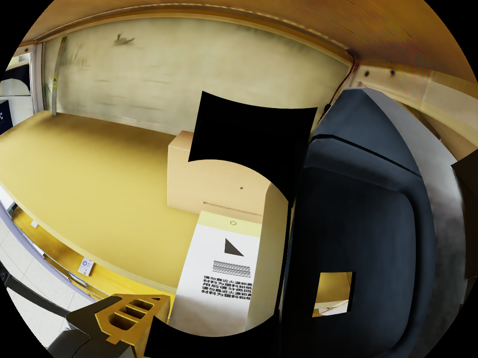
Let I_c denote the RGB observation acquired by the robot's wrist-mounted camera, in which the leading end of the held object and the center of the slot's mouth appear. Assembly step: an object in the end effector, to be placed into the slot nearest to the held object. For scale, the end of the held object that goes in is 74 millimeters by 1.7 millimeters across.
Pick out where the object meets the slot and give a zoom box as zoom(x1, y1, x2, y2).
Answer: zoom(150, 168, 340, 358)
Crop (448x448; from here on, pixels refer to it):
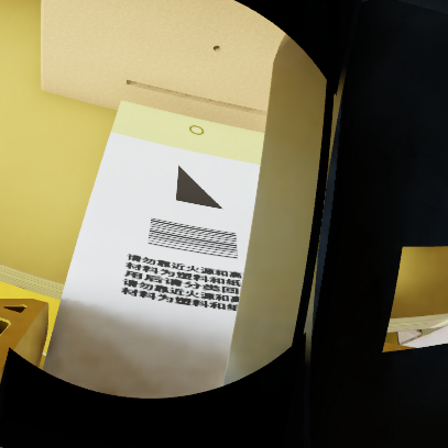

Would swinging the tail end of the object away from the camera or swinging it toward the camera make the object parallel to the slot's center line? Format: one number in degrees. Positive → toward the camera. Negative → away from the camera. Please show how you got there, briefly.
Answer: If it were straight, the object would be seen about 49° from end-on
It's seen about 35° from end-on
Its tail end leans 49 - 35 = 14° toward the camera, so its leading end points away from the camera
Final answer: -14

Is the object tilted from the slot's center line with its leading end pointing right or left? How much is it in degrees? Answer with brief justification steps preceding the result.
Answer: Leading end at (196, 119)
50 mm back along its center line: (193, 193)
If it were straight, that would be at (187, 209)
The difference has a component of 4.8 px right
At about 2.56 px/mm, that's 4.8 / 2.56 = 1.9 mm
Its tail end leans asin(1.9 / 50) = 2° that way, so its leading end points left
Final answer: Left, 2°

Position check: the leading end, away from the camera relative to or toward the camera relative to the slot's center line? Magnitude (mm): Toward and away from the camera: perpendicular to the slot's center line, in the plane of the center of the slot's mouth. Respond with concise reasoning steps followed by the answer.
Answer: Leading end at (196, 119), slot at (198, 99)
Gap along the axis ≈ 16.0 mm
Pushed straight in, it lands at (199, 95)
Its miss has a component of 3.5 px toward the camera
Scale that way ≈ 1.36 px/mm
Offset = 3.5 / 1.36 = 2.6 mm
Final answer: Toward, 2.6 mm

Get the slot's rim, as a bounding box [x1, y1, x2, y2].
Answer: [125, 79, 269, 116]

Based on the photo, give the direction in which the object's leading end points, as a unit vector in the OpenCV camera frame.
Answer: [-0.01, -0.39, 0.92]

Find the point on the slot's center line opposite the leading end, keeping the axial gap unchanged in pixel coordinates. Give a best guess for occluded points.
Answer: (196, 122)
